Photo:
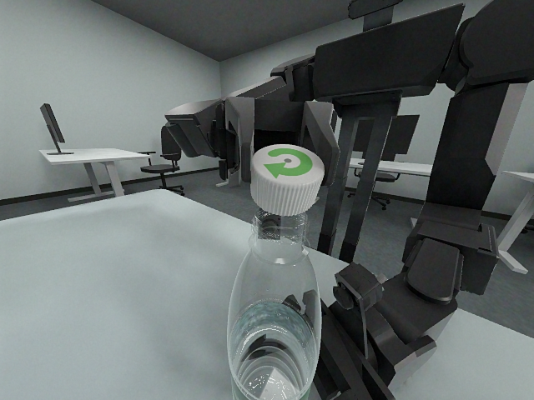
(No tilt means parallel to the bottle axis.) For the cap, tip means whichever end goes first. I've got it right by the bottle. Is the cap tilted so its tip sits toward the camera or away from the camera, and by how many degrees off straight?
Tip away from the camera, 25°
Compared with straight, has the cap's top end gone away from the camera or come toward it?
Toward
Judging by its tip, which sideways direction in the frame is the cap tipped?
Left
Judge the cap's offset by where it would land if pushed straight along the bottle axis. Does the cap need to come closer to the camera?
Yes.
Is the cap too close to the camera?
No.
